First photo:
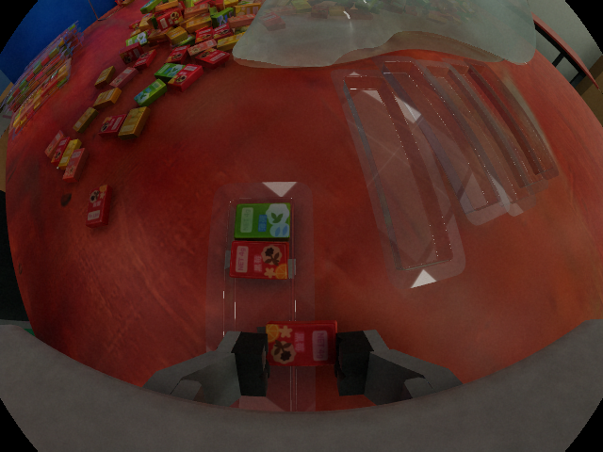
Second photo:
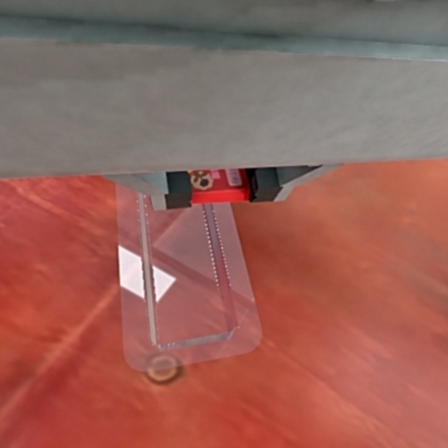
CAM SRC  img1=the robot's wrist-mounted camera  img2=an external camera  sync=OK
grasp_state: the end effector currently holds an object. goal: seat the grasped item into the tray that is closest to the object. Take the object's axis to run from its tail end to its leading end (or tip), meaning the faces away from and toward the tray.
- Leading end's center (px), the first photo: (303, 341)
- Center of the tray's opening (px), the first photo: (258, 340)
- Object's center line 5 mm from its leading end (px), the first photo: (303, 345)
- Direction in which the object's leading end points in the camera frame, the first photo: [-0.01, 0.17, 0.99]
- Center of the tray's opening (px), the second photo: (175, 199)
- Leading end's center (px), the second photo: (217, 186)
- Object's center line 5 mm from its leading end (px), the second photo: (218, 178)
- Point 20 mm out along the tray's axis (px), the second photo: (172, 161)
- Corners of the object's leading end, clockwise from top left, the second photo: (182, 171), (243, 168), (251, 201), (188, 205)
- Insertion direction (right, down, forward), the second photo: [-0.18, 0.51, 0.84]
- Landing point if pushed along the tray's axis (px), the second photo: (216, 195)
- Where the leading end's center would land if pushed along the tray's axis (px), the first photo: (302, 338)
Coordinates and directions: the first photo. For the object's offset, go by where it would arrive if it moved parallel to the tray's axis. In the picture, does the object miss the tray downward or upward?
It misses upward in the picture.
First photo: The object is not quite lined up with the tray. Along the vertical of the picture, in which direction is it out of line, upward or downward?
Upward
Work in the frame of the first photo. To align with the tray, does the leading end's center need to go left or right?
Left
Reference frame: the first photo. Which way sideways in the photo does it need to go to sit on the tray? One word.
left
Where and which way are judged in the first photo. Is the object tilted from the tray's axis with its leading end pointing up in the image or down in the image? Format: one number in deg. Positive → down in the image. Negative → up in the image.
-7
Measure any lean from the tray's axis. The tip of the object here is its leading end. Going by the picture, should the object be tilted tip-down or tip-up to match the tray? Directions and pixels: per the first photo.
tip-down
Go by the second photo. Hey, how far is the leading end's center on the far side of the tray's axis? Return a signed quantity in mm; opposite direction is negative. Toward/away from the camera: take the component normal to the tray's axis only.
3.7
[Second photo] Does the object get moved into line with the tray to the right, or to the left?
left
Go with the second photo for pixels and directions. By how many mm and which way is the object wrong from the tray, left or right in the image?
17.3 mm right
